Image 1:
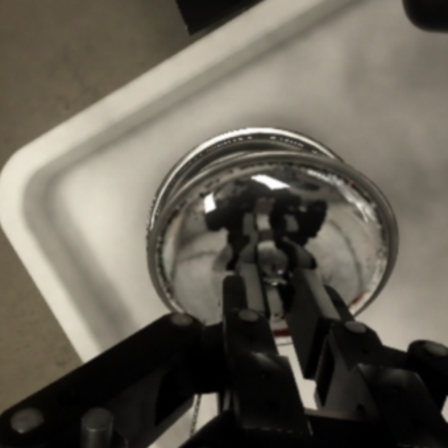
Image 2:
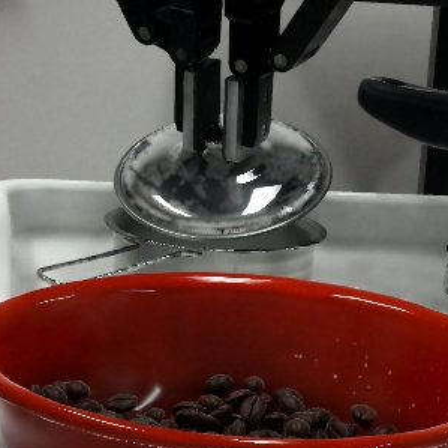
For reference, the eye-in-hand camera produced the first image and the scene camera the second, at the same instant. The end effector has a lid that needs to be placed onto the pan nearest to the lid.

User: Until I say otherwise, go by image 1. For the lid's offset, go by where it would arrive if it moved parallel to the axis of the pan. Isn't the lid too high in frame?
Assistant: No
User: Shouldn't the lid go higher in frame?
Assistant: Yes
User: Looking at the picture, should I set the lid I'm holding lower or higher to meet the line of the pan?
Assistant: higher
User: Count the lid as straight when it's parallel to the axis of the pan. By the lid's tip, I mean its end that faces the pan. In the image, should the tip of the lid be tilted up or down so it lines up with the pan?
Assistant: down
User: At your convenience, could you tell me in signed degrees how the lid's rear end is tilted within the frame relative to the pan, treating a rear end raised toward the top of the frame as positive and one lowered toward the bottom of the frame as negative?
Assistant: -24°
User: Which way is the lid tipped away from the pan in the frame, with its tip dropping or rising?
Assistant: rising
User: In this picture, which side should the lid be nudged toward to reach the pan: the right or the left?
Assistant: It should be nudged toward the left.
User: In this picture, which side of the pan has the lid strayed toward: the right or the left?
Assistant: It has strayed toward the right.
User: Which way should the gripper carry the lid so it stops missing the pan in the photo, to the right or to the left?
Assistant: It should carry it to the left.
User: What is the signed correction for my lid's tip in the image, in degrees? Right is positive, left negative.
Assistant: 3°
